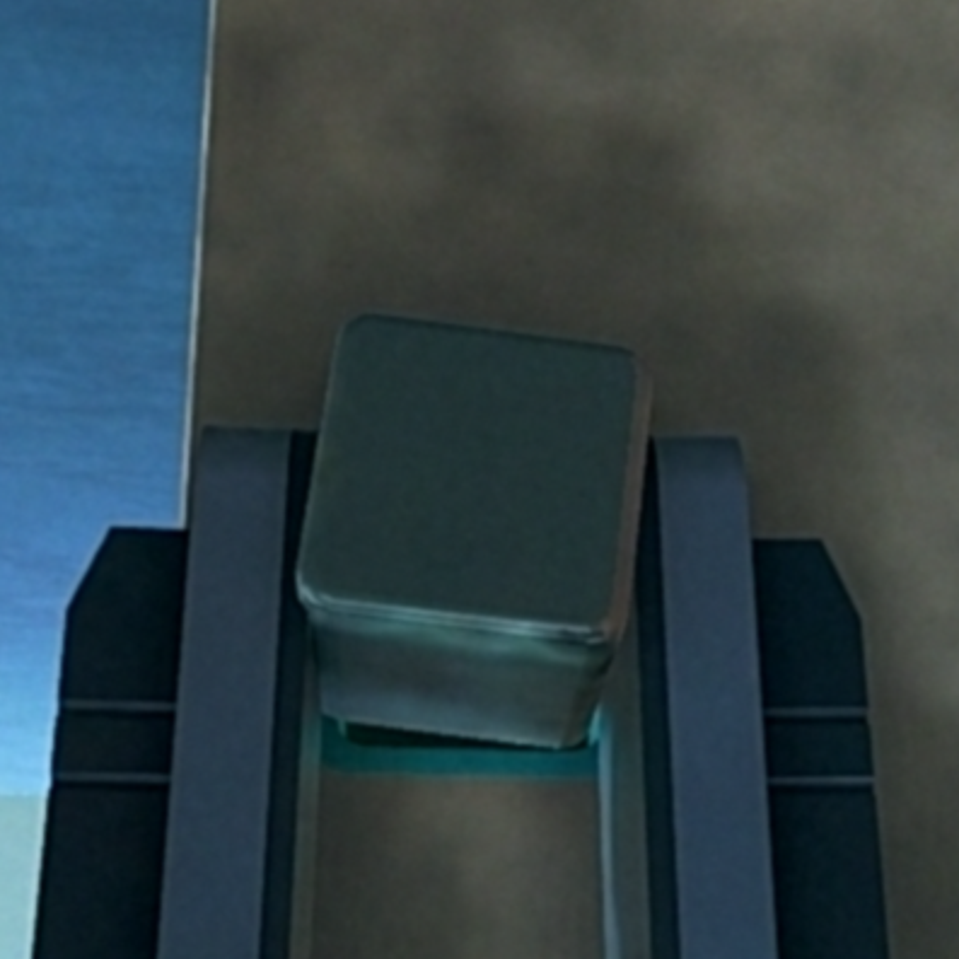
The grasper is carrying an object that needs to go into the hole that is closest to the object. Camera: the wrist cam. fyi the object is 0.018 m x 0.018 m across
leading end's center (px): (466, 606)
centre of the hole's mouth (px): (472, 618)
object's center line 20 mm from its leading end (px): (477, 489)
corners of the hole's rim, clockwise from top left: (345, 488), (605, 496), (602, 752), (335, 746)
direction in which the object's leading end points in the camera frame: [-0.09, 0.35, 0.93]
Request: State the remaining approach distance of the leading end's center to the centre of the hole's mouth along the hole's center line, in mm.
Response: Unclear when looking along the axis: probably 1 to 17 mm. A look from the side would help.
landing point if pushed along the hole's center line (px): (462, 648)
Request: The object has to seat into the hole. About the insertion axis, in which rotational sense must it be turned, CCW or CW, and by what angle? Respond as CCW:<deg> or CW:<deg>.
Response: CCW:6
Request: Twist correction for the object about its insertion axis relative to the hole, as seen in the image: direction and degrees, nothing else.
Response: counterclockwise 6°
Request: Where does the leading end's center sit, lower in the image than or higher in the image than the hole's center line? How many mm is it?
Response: lower, 2.2 mm
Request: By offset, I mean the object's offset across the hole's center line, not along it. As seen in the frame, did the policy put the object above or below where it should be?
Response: Below
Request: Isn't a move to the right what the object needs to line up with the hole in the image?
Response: Yes
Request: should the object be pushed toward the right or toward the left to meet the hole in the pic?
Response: toward the right
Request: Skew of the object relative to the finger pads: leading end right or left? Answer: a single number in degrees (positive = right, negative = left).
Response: 0
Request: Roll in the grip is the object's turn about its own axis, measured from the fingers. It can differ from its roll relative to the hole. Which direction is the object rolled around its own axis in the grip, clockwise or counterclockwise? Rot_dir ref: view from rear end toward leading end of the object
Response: clockwise
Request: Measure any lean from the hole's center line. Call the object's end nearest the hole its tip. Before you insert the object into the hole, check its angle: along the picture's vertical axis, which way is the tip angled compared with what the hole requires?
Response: Down
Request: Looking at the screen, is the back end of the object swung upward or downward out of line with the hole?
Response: upward
